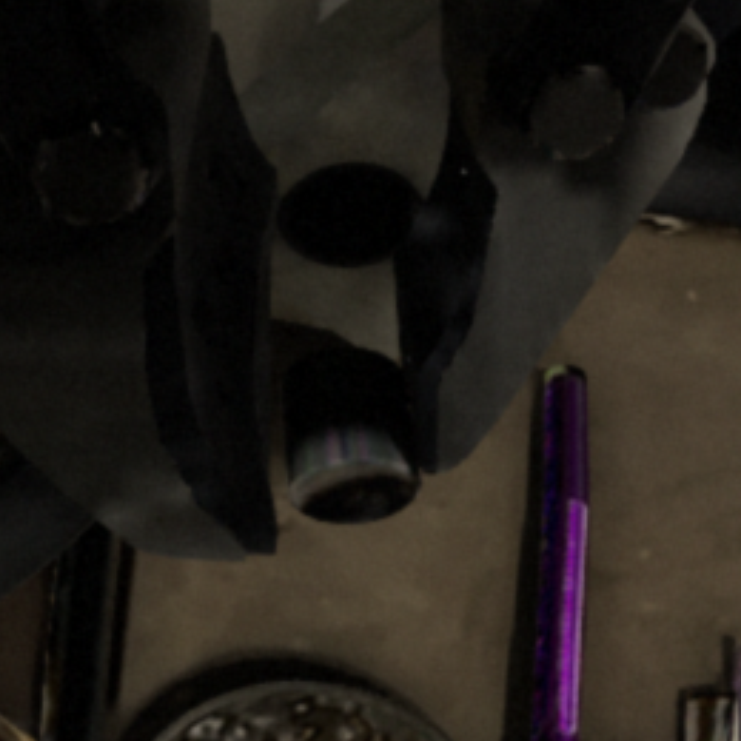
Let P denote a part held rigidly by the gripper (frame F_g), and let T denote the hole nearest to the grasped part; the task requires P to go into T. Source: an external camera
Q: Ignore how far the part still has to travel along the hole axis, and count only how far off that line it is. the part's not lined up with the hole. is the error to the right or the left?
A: to the left
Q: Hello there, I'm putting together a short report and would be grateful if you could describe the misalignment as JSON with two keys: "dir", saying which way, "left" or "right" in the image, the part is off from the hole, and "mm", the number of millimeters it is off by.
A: {"dir": "left", "mm": 3}
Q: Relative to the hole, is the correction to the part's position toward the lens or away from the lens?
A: Away from the lens
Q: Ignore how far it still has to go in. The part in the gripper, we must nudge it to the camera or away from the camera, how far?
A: Away from the camera, 4 mm.
